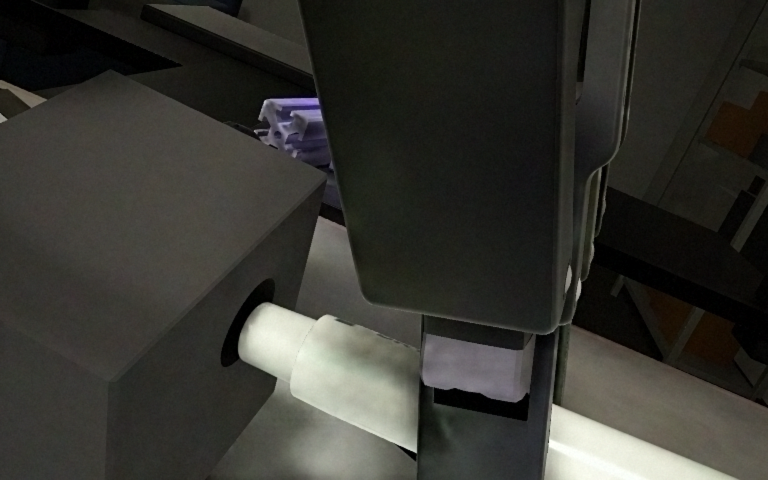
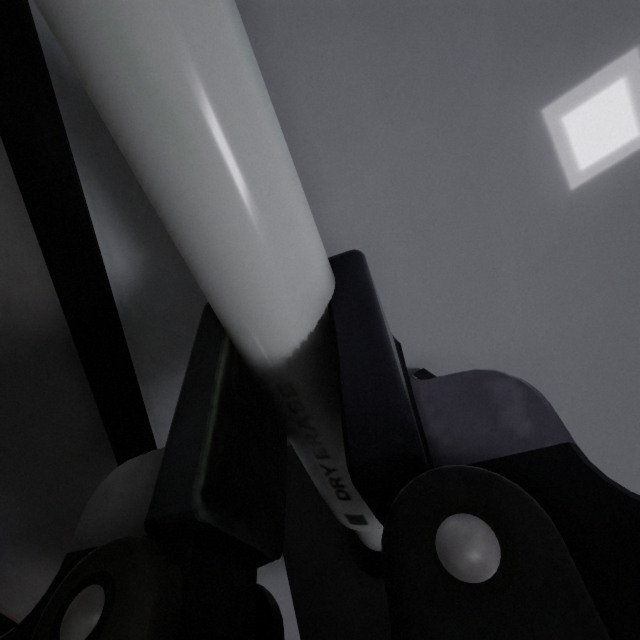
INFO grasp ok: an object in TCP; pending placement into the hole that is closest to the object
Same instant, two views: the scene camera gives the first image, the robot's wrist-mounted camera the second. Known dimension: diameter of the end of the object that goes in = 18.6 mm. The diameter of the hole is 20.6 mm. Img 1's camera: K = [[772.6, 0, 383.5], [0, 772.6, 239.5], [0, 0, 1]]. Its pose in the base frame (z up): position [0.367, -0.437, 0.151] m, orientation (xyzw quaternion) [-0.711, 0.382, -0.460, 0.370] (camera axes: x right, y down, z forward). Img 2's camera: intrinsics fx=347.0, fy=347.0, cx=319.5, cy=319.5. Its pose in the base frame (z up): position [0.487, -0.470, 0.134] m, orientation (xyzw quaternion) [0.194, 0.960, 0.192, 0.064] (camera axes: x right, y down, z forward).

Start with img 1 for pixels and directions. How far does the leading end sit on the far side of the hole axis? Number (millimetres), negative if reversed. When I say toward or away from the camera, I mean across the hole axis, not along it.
1.2

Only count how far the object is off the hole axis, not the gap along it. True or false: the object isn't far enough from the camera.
False

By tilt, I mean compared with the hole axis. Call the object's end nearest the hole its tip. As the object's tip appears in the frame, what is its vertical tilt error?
Tip tilted down

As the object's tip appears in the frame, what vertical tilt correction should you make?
Tip tilted up

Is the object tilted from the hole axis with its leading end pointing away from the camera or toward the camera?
Away

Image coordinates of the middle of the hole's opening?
[248, 322]

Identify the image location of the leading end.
[253, 330]

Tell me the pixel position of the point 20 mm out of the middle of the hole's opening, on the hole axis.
[332, 367]

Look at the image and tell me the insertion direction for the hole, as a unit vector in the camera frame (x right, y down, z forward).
[-0.88, -0.43, 0.18]

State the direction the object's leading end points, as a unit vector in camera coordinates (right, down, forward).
[-0.90, -0.33, 0.28]

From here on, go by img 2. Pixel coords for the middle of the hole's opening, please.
[387, 532]

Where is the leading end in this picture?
[383, 523]

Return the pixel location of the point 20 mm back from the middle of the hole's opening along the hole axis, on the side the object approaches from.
[357, 473]

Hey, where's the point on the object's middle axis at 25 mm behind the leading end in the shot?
[352, 459]

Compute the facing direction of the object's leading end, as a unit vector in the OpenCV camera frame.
[0.34, 0.81, 0.47]

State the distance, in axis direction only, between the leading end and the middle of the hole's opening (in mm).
1.3

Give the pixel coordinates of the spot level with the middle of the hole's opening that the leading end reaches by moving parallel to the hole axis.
[384, 527]

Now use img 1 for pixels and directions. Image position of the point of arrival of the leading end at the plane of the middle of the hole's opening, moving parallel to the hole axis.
[247, 327]
